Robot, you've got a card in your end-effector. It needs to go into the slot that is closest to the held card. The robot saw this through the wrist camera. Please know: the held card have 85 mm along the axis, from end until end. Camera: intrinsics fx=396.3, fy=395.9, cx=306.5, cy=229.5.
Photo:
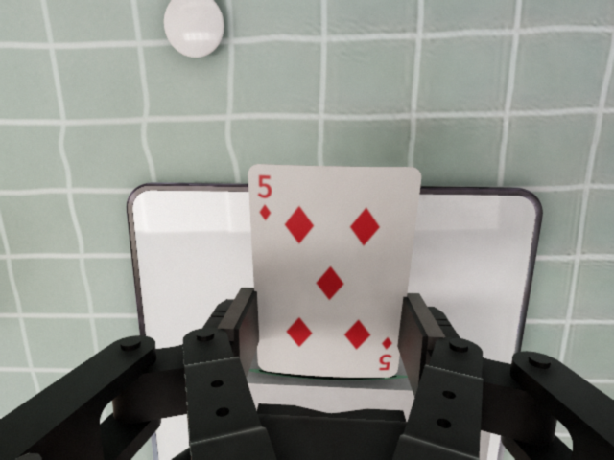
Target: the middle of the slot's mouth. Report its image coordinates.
(327, 376)

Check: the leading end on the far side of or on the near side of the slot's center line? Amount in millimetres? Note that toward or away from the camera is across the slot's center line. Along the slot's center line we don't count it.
6.4 mm to the near side

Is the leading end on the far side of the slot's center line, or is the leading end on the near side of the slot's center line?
Near side

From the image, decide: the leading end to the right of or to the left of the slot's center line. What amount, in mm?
0.1 mm left

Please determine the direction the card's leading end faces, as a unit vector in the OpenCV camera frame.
[-0.01, 0.92, 0.39]

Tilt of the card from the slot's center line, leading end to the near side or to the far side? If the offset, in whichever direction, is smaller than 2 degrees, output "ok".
Far side

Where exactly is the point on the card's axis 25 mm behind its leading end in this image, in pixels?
(328, 323)

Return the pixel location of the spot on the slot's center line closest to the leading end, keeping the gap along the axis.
(327, 365)

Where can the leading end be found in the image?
(327, 374)
